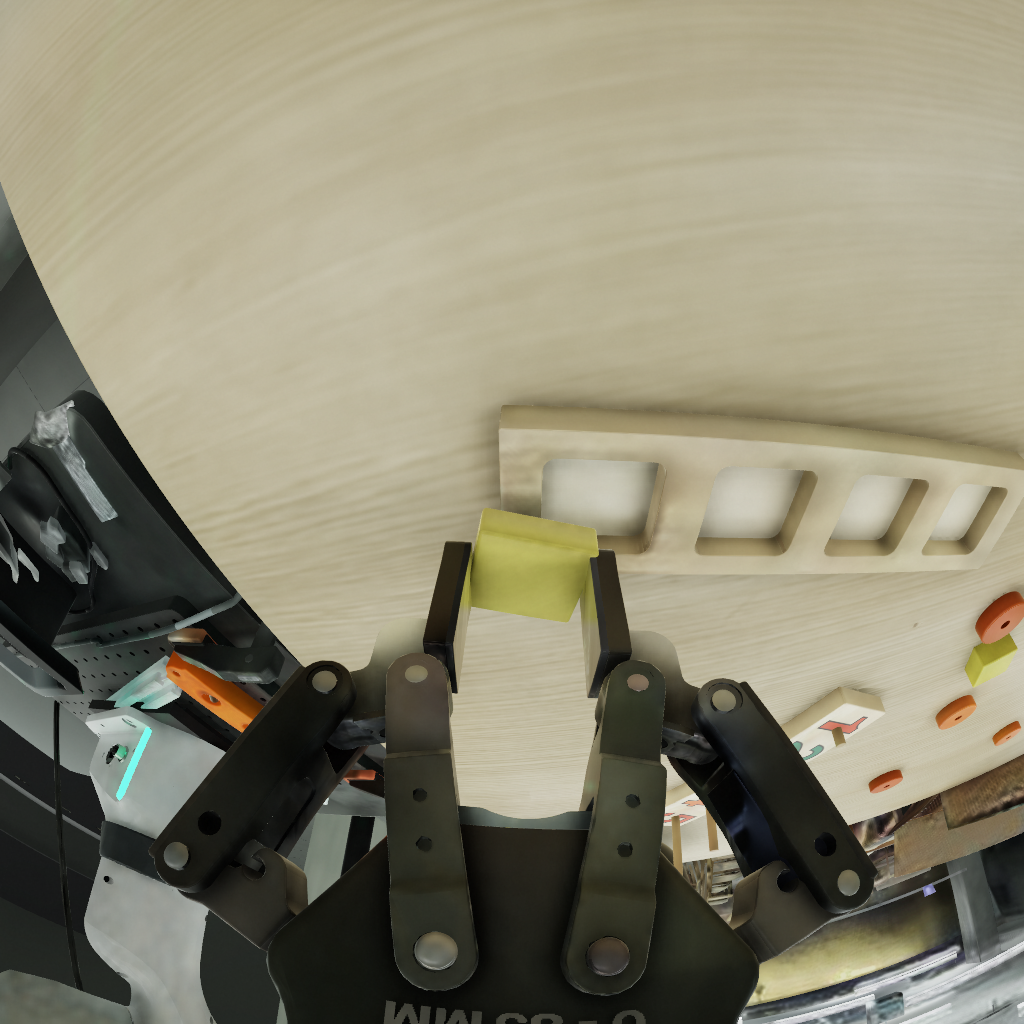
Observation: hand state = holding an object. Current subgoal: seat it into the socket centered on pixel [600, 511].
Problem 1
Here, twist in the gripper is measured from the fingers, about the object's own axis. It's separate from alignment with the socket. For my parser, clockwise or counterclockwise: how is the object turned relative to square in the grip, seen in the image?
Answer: clockwise

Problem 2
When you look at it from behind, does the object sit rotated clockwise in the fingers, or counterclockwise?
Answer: clockwise

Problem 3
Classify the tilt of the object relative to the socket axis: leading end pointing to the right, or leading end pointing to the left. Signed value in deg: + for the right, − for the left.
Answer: 0

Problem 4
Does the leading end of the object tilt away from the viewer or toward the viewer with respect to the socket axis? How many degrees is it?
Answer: away, 1 degree

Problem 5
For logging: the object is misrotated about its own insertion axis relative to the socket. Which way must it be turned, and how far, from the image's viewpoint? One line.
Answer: counterclockwise 12 degrees

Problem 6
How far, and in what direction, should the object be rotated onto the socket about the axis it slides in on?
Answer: 12 degrees counterclockwise

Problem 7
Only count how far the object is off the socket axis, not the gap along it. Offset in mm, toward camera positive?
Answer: -5 mm

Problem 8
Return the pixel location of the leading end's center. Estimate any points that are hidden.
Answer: [528, 555]

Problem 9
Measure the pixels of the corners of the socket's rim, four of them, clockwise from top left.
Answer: [543, 458], [669, 463], [647, 555], [538, 553]

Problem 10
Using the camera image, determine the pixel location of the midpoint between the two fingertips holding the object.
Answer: [528, 564]

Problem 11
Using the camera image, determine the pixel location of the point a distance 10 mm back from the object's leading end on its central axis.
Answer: [528, 580]

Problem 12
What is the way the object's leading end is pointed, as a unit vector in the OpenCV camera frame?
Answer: [0.05, -0.62, 0.78]

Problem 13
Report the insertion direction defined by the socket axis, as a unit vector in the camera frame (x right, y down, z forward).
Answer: [0.04, -0.64, 0.77]

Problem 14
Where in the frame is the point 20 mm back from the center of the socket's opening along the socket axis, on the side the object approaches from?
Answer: [606, 558]

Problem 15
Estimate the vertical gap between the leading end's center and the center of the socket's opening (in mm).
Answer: 12 mm

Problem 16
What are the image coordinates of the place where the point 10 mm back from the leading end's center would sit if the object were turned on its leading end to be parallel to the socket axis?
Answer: [528, 580]

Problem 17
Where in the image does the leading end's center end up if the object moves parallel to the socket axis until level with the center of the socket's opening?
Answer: [529, 528]
